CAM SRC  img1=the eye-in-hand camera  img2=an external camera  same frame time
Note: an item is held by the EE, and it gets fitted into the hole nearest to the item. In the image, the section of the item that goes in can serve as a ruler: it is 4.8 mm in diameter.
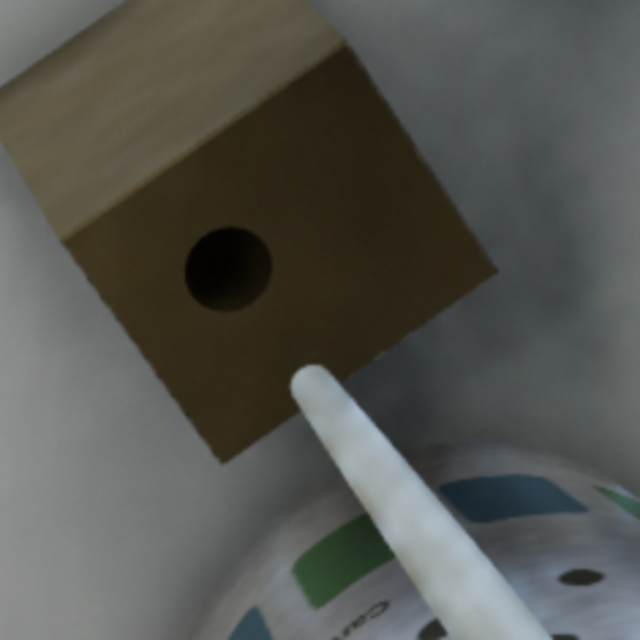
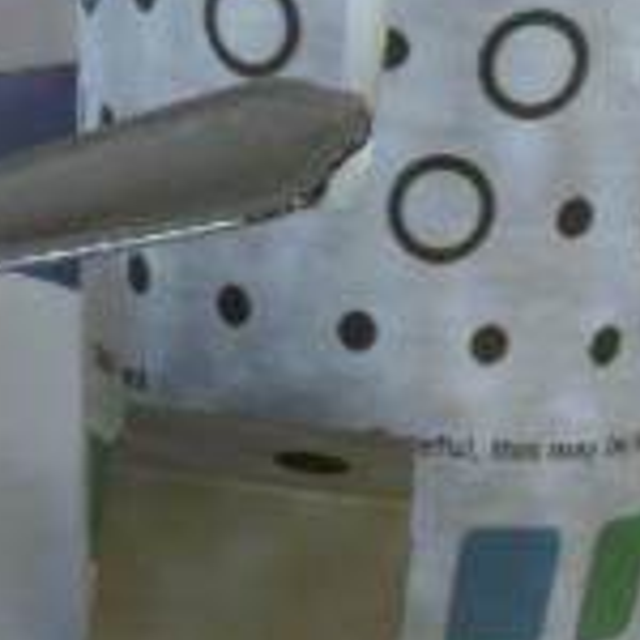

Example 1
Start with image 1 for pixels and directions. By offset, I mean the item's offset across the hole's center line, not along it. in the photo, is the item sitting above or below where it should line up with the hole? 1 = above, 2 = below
2

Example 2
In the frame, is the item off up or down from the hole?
down

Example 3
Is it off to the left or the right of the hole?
right

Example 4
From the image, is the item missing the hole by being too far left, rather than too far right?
No
